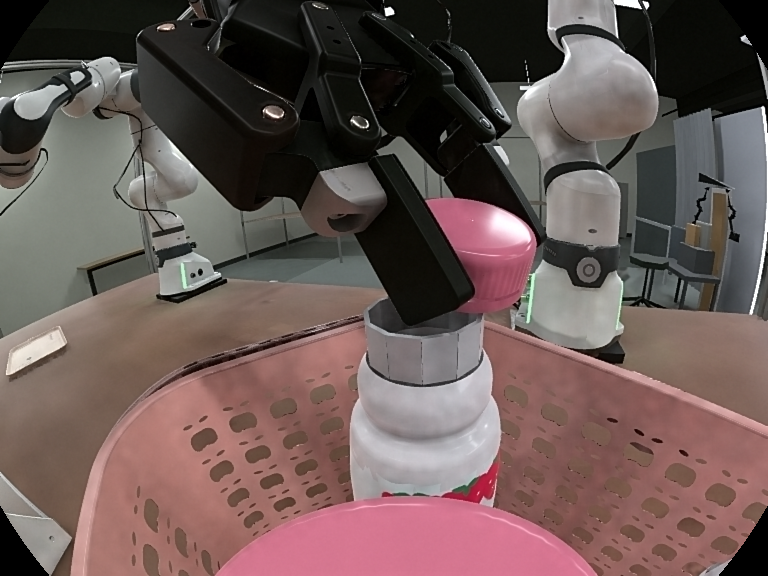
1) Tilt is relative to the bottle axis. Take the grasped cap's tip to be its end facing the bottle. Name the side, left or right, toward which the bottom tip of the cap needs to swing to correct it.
right
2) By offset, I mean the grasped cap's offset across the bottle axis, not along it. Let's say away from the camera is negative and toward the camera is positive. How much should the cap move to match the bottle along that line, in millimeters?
+10.8 mm
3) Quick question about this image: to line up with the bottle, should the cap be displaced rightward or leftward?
It should be displaced leftward.
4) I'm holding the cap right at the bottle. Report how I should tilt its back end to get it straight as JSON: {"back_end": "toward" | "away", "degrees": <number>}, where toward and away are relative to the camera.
{"back_end": "away", "degrees": 17}
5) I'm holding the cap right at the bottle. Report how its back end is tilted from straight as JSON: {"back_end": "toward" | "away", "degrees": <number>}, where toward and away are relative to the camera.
{"back_end": "toward", "degrees": 17}
